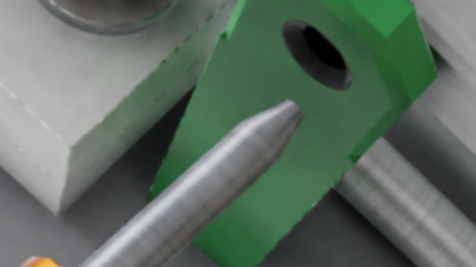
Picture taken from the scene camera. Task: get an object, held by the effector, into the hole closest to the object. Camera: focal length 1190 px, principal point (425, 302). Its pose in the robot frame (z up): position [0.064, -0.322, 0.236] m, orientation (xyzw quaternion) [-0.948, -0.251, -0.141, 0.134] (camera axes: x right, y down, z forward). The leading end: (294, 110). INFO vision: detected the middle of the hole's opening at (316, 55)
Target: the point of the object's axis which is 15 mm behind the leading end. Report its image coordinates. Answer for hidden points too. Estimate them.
(203, 192)
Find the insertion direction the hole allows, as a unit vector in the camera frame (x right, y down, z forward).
[0.61, -0.71, 0.36]
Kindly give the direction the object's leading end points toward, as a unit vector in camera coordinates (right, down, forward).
[0.63, -0.67, 0.39]
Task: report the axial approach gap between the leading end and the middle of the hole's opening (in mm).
7.4
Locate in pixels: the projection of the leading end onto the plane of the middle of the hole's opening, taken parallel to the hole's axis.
(335, 69)
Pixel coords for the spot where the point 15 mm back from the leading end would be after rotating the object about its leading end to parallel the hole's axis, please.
(207, 198)
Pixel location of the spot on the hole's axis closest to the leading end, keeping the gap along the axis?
(276, 96)
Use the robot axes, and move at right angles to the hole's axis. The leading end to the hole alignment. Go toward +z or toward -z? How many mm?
0.8 mm -z
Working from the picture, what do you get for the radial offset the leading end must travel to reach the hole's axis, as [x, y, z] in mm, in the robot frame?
[-2.6, 0.6, -0.8]
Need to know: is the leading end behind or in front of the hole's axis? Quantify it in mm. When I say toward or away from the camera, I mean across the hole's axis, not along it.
1.0 mm in front
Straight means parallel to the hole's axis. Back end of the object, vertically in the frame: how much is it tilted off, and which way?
3°, up
